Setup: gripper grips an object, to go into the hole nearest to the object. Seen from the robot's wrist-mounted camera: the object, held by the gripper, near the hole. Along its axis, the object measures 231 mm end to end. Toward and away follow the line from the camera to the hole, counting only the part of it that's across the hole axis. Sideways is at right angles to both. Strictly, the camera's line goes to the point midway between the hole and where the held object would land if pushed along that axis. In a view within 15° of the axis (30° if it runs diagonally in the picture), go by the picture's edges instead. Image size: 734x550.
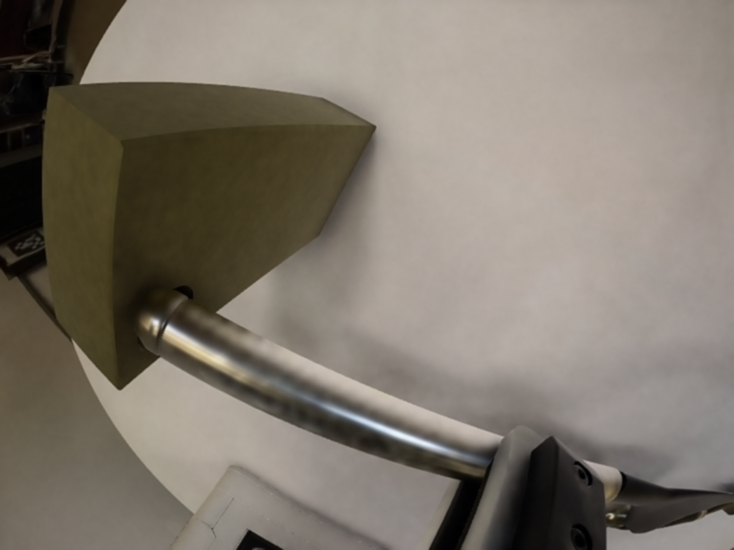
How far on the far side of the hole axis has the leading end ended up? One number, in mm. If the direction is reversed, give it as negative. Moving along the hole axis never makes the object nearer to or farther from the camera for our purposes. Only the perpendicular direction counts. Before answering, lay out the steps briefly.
Leading end at (143, 307), hole at (166, 319)
Gap along the axis ≈ 0.3 mm
Pushed straight in, it lands at (142, 306)
Its miss has a component of 27.0 px closer to the camera
Scale that way ≈ 2.51 px/mm
Offset = 27.0 / 2.51 = 10.8 mm
Final answer: -10.8

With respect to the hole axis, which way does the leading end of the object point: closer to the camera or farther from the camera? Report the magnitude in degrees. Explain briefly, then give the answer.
If it were straight, the object would be seen about 61° from end-on
It's seen about 66° from end-on
Its tail end leans 66 - 61 = 5° farther from the camera, so its leading end points closer to the camera
Final answer: 5 degrees closer

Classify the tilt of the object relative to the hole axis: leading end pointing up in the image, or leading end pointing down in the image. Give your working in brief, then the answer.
Leading end at (143, 307)
50 mm back along its center line: (408, 448)
If it were straight, that would be at (402, 487)
The difference has a component of 38.6 px up in the image
At about 5.97 px/mm, that's 38.6 / 5.97 = 6.5 mm
Its tail end leans asin(6.5 / 50) = 7° that way, so its leading end points down in the image
Final answer: Down

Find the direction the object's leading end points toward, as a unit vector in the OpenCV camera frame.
[-0.87, -0.48, -0.11]
